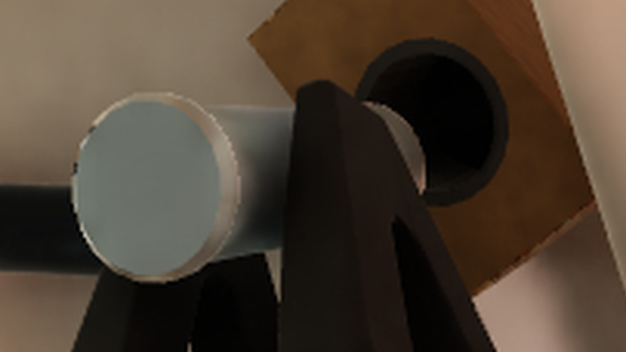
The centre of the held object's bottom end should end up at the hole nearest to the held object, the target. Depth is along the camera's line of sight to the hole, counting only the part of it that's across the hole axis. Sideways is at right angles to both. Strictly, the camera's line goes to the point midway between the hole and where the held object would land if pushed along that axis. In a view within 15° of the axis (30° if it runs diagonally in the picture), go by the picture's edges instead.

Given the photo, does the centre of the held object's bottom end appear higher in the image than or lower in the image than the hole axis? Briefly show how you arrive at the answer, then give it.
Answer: Leading end at (363,170), hole at (427,122)
Gap along the axis ≈ 22.5 mm
Pushed straight in, it lands at (432,144)
Its miss has a component of 22.9 px down in the image
Scale that way ≈ 7.32 px/mm
Offset = 22.9 / 7.32 = 3.1 mm
Answer: lower
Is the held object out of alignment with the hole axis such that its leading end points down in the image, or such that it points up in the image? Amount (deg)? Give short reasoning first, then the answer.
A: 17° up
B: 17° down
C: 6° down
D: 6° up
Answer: Leading end at (363,170)
50 mm back along its center line: (147,186)
If it were straight, that would be at (126,256)
The difference has a component of 58.9 px up in the image
At about 11.34 px/mm, that's 58.9 / 11.34 = 5.2 mm
Its back end leans asin(5.2 / 50) = 6° that way, so its leading end points down in the image
Answer: C
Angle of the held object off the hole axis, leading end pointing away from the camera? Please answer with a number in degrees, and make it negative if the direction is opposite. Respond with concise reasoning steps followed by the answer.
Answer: Leading end at (363,170)
50 mm back along its center line: (147,186)
If it were straight, that would be at (126,256)
The difference has a component of 37.4 px toward the camera
At about 9.04 px/mm, that's 37.4 / 9.04 = 4.1 mm
Its back end leans asin(4.1 / 50) = 5° that way, so its leading end points away from the camera
Answer: 5
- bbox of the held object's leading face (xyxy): [302, 102, 427, 238]
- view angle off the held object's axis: 23°
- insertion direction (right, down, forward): [0.49, -0.01, 0.87]
